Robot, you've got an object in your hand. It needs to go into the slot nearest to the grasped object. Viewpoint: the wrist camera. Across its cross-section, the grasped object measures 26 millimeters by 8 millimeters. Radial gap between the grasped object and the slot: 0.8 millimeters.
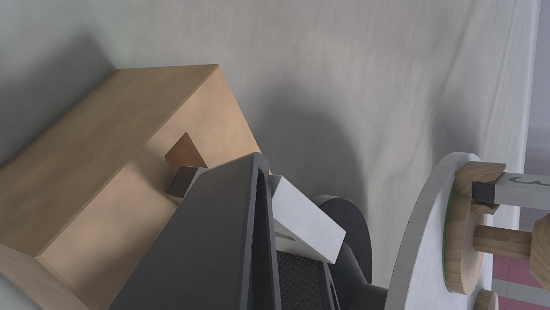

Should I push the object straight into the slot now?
Not yet. Tilt the object's rear end 9 degrees further from the camera, pivoting on its leading end. Turn it 17 degrees clockwise, as seen from its rear end. Move the object 0.51 cm toward the top of the picture and 0.08 cm further from the camera. Then push it straight in.

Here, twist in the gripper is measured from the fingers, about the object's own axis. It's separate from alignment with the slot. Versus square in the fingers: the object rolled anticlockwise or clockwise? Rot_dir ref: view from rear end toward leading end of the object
anticlockwise
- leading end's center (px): [205, 203]
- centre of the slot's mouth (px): [199, 182]
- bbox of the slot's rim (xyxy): [163, 131, 229, 229]
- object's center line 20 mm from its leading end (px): [259, 213]
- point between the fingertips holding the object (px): [274, 214]
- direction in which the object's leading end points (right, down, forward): [-0.72, -0.04, 0.69]
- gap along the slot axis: 0.39 cm
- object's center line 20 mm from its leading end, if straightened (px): [268, 215]
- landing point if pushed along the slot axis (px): [194, 201]
